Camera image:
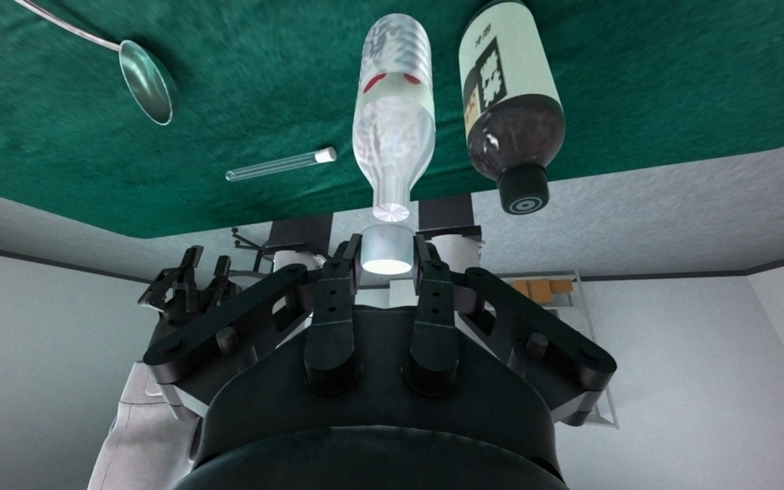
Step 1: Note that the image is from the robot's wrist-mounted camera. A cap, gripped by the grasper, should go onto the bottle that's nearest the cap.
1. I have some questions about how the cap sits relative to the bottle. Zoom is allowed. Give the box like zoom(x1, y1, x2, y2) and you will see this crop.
zoom(330, 120, 490, 280)
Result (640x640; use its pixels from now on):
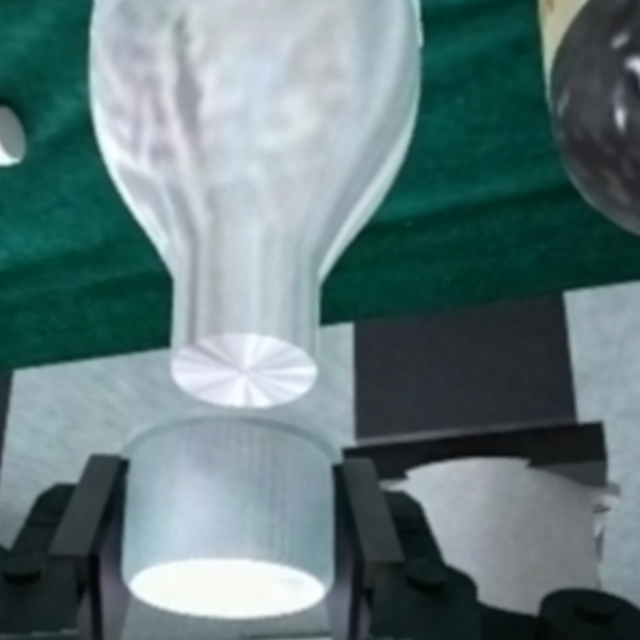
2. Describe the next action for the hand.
Move the cap 1.6 mm to the right and 13.0 mm away from the viewer. Then push it straight on.
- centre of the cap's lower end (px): (231, 457)
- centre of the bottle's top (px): (244, 373)
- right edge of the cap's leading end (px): (340, 460)
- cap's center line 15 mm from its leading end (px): (228, 546)
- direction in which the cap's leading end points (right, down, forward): [0.02, -0.92, 0.38]
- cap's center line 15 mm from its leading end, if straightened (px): (228, 546)
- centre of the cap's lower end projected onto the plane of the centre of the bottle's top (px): (236, 335)
